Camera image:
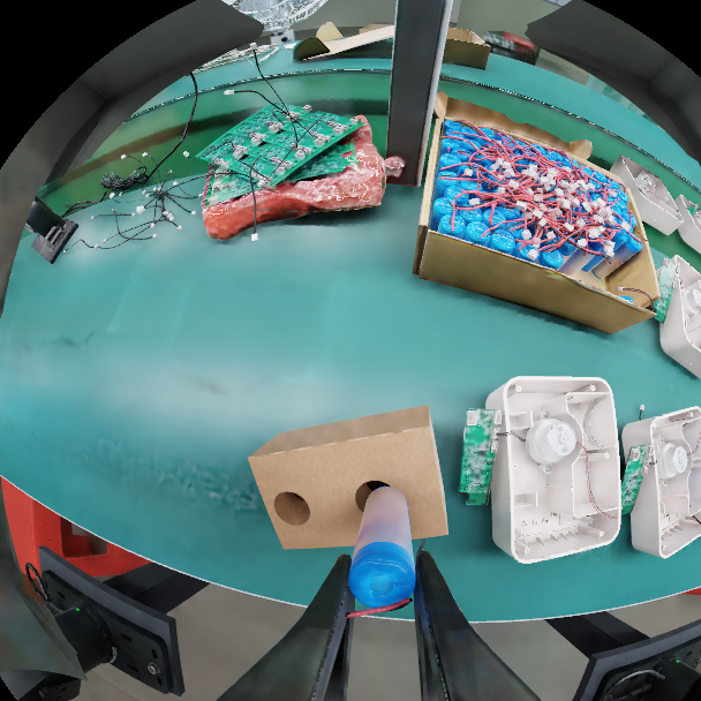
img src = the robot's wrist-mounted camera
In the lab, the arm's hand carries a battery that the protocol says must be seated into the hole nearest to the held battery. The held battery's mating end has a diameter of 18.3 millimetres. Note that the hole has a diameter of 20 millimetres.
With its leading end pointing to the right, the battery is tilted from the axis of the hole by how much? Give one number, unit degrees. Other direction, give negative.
-3
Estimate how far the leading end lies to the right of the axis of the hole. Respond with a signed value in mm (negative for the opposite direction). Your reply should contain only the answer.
5
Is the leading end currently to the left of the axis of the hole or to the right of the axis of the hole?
right
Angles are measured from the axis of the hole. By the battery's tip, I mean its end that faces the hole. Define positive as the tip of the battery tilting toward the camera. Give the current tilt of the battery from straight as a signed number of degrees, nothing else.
-12
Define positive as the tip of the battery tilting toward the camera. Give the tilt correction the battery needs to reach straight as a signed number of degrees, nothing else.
12
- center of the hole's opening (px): (376, 499)
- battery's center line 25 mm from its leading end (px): (385, 526)
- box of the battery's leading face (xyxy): [366, 485, 406, 523]
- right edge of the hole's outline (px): (397, 505)
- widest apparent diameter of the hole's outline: 43 px
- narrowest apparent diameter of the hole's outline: 37 px
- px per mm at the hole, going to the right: 2.2
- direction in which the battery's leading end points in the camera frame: [0.01, -0.09, 1.00]
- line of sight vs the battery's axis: 20°
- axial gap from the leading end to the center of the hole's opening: 3 mm
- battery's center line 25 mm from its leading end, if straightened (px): (379, 536)
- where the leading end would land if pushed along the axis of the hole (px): (387, 501)
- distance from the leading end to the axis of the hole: 5 mm
